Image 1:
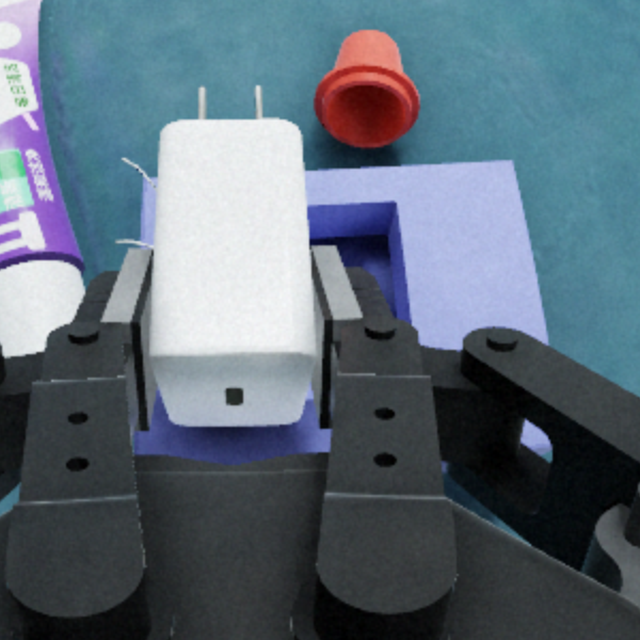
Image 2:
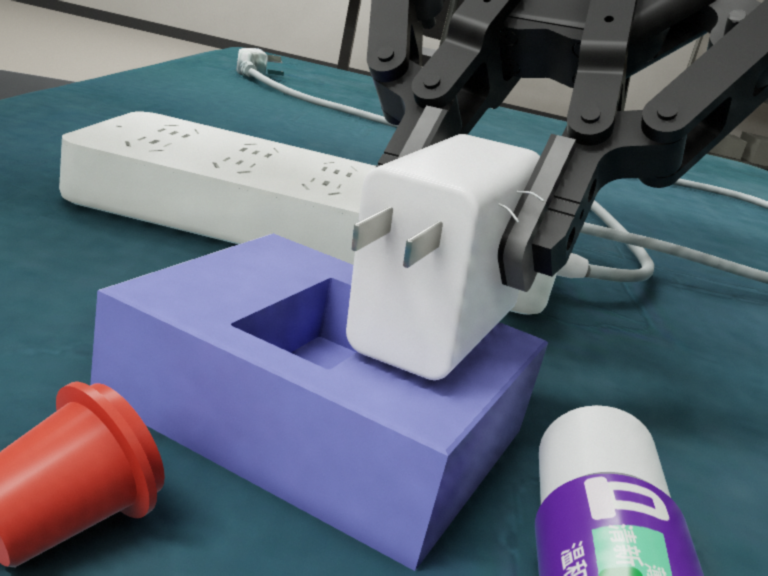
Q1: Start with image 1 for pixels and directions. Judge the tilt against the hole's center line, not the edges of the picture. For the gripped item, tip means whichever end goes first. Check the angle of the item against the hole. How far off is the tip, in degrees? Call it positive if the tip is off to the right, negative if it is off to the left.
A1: -3°
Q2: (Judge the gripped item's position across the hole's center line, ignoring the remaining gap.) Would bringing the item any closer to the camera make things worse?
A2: Yes
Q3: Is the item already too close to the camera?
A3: Yes
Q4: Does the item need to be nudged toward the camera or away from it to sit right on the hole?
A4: Away from it
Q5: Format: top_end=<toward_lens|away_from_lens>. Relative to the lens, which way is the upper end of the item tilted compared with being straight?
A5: top_end=away_from_lens
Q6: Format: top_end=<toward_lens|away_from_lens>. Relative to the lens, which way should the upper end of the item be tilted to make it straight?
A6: top_end=toward_lens
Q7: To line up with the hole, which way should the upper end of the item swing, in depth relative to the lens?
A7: Toward the lens
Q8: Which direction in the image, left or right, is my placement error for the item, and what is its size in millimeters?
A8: Left, 27.8 mm
